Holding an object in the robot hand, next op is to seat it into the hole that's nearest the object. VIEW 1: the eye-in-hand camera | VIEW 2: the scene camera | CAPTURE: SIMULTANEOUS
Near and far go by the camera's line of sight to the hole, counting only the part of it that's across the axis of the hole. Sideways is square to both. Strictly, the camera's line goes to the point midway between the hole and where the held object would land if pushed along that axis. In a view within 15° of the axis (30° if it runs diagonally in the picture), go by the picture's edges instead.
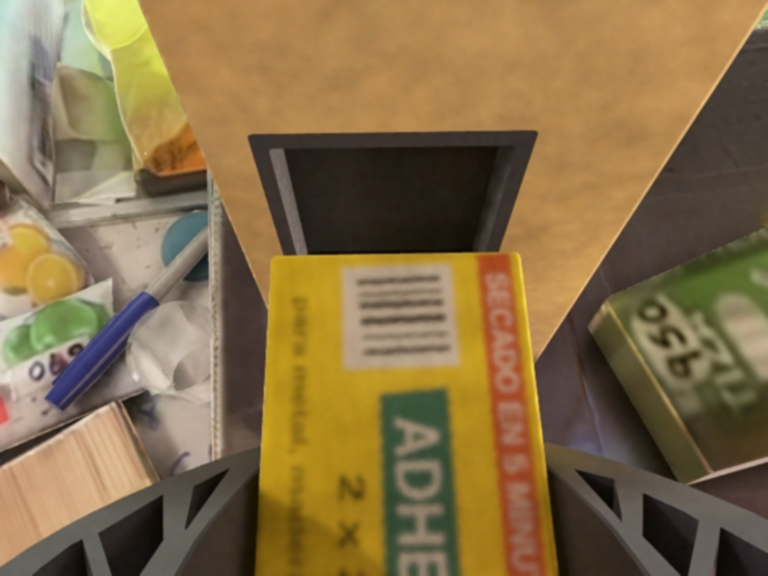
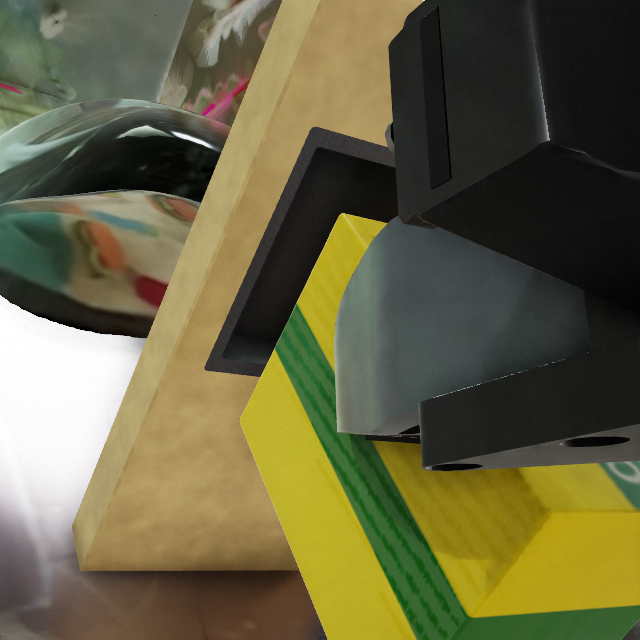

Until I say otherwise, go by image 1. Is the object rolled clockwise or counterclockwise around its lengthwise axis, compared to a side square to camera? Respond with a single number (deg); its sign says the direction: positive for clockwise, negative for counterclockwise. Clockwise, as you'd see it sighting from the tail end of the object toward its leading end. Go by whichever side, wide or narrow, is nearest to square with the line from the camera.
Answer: 1
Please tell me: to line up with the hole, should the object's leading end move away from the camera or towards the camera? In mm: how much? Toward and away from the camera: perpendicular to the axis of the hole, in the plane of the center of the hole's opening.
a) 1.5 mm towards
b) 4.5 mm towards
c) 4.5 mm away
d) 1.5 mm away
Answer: b
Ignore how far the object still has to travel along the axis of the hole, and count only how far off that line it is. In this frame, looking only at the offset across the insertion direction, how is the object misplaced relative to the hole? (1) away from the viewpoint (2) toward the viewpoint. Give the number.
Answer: 1
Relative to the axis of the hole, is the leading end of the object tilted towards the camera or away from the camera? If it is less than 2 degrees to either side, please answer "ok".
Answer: ok
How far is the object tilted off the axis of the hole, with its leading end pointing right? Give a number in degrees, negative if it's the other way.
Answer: -2
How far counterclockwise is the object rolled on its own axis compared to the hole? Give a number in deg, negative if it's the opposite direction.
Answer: 0
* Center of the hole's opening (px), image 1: [391, 230]
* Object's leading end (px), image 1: [393, 312]
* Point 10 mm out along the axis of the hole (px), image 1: [392, 273]
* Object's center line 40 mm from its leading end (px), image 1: [404, 518]
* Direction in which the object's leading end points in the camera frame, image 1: [-0.04, -0.91, 0.41]
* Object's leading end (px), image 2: [365, 333]
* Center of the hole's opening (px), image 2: [346, 274]
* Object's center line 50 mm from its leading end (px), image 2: [474, 504]
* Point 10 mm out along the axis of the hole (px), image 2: [362, 299]
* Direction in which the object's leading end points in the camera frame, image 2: [-0.36, -0.61, 0.71]
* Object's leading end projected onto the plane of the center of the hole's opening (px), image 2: [338, 290]
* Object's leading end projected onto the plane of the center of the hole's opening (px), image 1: [392, 240]
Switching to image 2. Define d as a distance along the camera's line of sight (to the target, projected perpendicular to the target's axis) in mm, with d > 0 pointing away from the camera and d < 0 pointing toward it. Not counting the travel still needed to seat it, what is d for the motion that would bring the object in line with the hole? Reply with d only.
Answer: -3.0
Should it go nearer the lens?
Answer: Yes
